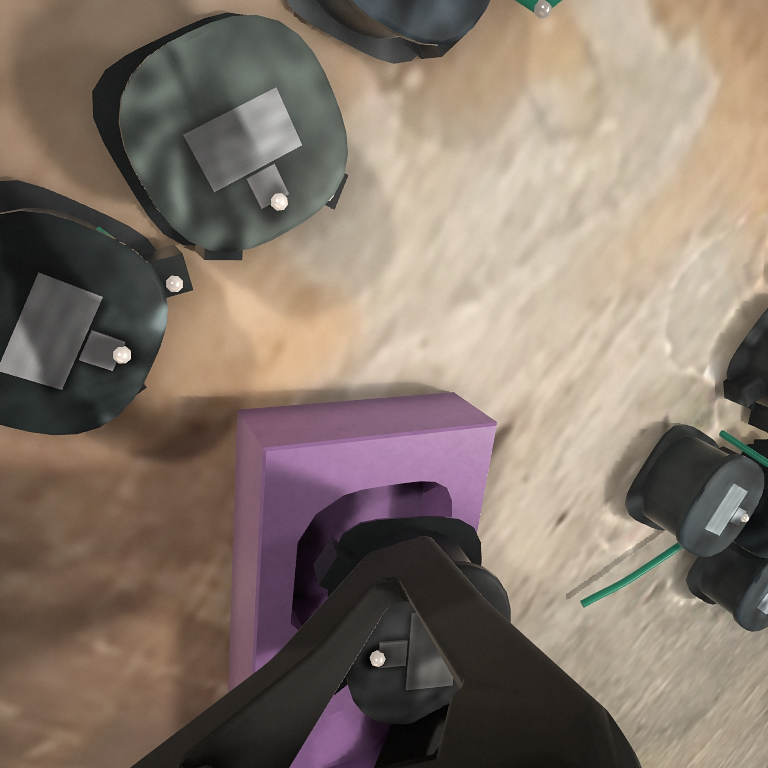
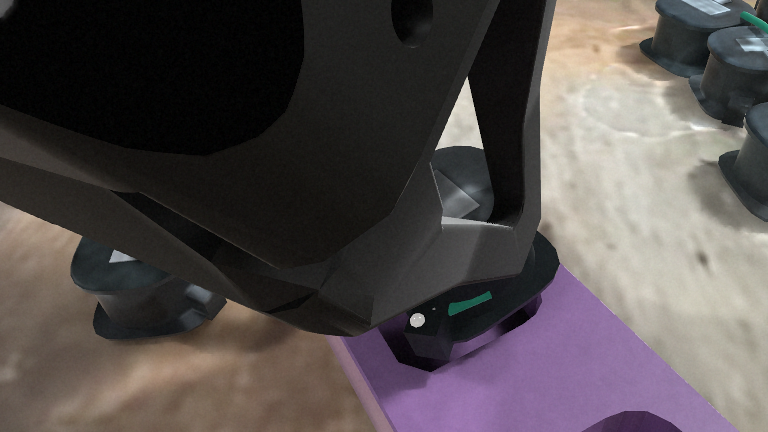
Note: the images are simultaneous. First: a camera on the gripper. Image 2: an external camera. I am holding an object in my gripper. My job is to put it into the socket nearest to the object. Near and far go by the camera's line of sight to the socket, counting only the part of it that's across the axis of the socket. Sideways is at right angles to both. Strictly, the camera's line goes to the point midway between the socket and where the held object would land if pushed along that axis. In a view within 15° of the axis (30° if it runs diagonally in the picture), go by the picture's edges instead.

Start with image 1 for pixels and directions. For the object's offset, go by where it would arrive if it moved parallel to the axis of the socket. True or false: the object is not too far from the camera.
False
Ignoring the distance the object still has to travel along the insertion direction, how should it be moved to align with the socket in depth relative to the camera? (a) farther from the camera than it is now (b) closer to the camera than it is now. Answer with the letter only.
b
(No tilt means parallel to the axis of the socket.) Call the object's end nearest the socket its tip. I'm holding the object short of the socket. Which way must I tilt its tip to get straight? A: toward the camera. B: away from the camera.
A
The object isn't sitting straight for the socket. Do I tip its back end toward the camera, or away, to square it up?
Away
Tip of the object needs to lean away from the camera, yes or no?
No
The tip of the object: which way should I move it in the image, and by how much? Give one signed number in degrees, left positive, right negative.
6.6°
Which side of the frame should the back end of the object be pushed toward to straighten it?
Right
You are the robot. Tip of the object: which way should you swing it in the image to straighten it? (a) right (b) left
b
